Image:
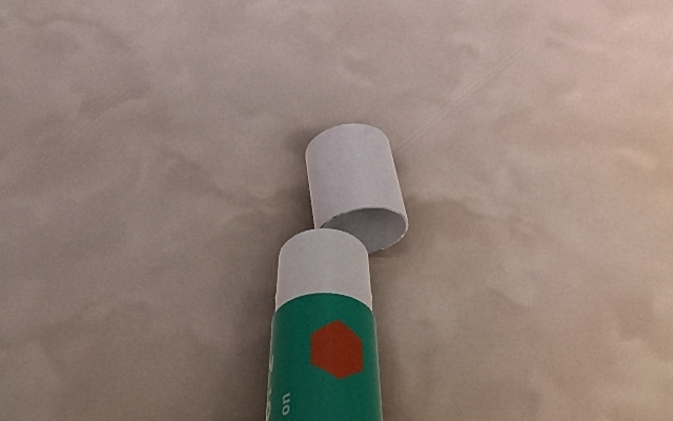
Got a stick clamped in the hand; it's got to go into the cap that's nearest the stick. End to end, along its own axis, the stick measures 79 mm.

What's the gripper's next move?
Tilt the stick's rear end 6° right and 12° away from the camera, pivoting on its leading end. Move the stick 9 mm right and 2 mm away from the camera. Then push it straight in.
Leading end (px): [323, 257]
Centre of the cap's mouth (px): [362, 232]
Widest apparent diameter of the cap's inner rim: 89 px
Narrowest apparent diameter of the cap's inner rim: 44 px
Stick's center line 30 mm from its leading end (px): [324, 393]
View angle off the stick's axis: 50°
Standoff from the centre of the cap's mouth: 6 mm
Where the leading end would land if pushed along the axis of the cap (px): [320, 233]
